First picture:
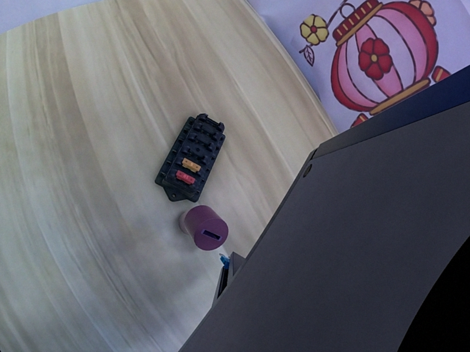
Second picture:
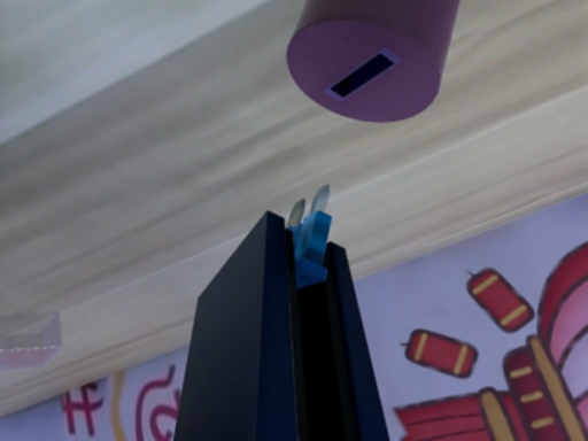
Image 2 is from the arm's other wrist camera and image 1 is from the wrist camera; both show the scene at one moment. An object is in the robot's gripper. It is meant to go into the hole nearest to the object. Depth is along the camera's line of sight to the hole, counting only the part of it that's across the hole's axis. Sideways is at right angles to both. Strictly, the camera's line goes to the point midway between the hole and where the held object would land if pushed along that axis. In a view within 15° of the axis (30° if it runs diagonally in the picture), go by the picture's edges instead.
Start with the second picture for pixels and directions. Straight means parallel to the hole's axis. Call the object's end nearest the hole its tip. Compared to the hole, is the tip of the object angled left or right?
Left.

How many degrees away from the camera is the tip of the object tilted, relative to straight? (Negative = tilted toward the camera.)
2.3°

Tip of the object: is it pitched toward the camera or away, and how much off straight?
Away, 2.3°

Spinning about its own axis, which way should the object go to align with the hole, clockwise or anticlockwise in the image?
It should go clockwise.

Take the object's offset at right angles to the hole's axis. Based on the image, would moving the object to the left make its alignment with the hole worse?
Yes

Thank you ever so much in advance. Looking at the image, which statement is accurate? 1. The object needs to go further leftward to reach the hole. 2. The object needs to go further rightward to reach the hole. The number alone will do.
2

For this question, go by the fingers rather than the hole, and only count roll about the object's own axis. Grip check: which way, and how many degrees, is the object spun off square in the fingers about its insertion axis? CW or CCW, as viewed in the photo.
CCW 2.1°

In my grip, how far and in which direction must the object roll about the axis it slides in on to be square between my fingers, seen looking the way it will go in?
2.1° clockwise
